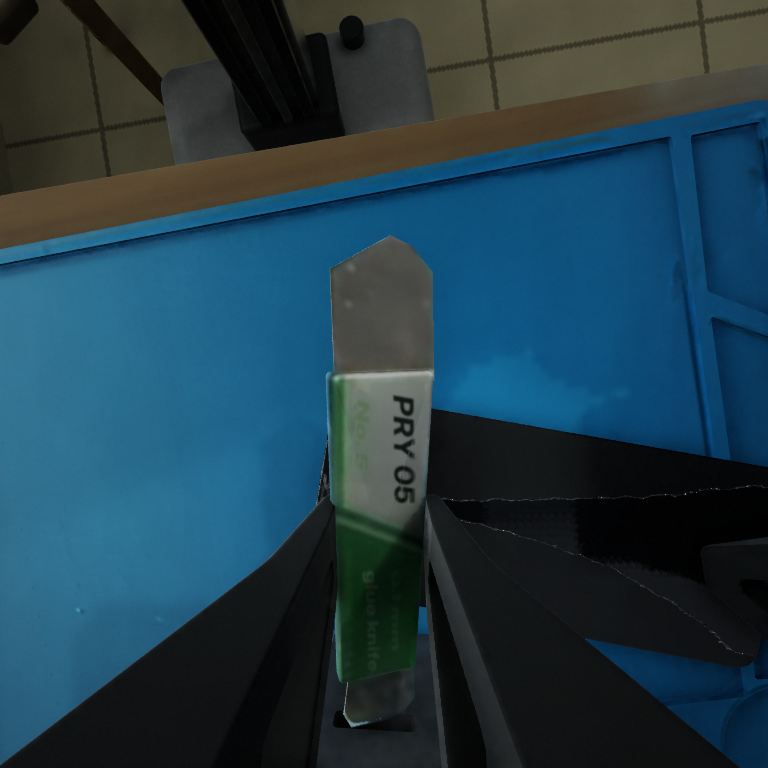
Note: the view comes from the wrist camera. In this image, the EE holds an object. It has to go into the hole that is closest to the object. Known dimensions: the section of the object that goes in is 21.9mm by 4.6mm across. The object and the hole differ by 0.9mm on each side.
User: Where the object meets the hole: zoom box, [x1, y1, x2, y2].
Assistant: [180, 378, 570, 768]
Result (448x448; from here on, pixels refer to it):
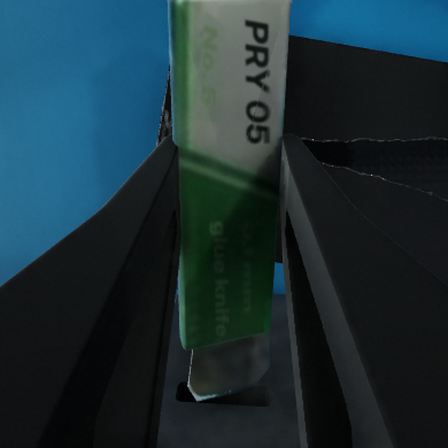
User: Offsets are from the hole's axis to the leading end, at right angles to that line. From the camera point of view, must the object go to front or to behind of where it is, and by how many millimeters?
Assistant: To behind, 1.8 mm
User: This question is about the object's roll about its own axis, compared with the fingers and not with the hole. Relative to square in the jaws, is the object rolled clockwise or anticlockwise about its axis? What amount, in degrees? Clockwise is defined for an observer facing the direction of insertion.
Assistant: 19° anticlockwise
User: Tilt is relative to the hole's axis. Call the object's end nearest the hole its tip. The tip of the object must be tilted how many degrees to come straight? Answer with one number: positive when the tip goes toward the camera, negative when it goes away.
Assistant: +14°
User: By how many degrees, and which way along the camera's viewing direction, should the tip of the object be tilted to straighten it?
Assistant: 14° toward the camera
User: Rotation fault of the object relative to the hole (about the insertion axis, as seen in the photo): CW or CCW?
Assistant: CCW
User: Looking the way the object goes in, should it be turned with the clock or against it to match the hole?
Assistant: With it
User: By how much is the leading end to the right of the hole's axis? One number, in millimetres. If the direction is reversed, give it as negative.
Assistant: 0.4
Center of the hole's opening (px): (225, 393)
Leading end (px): (226, 395)
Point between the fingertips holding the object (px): (231, 157)
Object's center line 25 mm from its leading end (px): (228, 313)
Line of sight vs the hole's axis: 52°
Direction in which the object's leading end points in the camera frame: [-0.02, 0.96, 0.30]
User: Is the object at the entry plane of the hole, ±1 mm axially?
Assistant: Yes
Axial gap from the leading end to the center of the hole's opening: 1.0 mm
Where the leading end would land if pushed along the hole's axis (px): (226, 399)
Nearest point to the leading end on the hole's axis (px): (225, 390)
